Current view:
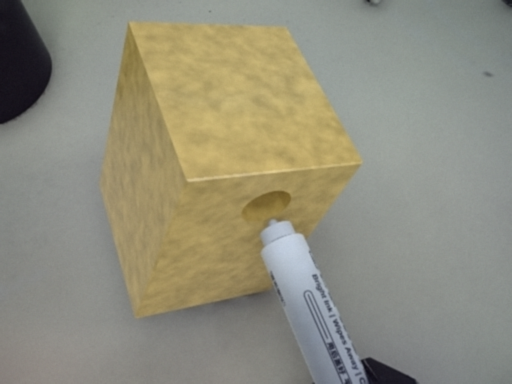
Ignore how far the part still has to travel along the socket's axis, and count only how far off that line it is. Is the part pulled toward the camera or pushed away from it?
pushed
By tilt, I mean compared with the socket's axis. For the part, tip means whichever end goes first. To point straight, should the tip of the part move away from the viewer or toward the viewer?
away
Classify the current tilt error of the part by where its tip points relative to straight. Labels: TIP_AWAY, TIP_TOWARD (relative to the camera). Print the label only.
TIP_TOWARD
